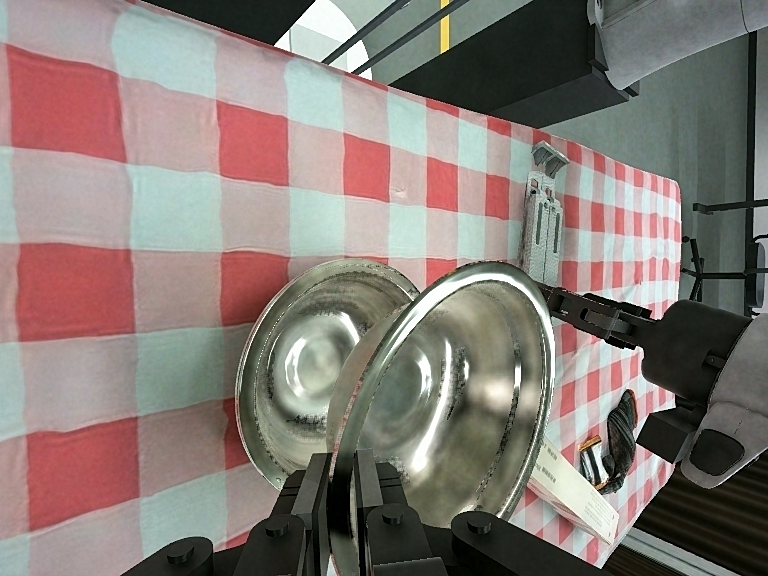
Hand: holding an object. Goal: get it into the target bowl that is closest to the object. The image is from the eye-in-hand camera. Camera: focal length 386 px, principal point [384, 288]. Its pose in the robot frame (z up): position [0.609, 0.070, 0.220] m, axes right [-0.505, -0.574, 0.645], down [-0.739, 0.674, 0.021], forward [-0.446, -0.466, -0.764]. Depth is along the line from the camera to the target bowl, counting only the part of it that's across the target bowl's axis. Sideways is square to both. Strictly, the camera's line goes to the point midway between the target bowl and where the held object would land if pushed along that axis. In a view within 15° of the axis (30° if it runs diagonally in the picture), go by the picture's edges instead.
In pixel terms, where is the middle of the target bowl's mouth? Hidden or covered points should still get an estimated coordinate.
[358, 379]
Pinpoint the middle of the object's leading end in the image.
[396, 393]
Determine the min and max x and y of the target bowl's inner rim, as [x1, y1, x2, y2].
[254, 272, 431, 491]
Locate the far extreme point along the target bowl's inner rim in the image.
[426, 402]
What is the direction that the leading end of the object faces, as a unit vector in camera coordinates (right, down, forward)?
[-0.66, -0.15, 0.73]
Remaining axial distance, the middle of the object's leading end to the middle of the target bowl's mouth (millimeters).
39.0 mm
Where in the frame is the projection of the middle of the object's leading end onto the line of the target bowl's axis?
[406, 395]
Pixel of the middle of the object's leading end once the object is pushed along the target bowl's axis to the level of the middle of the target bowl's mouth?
[348, 377]
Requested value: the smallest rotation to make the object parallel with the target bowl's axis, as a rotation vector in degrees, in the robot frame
[4, 7, 0]
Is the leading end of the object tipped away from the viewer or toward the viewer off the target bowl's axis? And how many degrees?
toward, 5°
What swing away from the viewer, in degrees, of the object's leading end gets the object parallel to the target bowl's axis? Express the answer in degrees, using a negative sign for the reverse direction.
5
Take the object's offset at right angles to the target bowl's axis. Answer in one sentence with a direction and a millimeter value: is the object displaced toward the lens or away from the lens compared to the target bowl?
It is displaced 6.6 mm toward the lens.
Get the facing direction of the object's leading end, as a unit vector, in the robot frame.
[0.12, -0.06, -0.99]
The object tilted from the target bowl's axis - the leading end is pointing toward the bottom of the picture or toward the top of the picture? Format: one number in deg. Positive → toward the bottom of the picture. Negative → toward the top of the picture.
-6
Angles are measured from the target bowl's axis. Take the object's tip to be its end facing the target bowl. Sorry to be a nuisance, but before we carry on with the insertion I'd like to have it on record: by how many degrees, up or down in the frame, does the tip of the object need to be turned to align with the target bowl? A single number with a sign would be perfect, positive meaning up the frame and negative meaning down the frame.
-6°
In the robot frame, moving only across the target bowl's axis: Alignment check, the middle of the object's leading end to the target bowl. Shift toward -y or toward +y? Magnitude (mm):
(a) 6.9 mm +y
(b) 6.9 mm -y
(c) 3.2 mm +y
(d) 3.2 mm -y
d
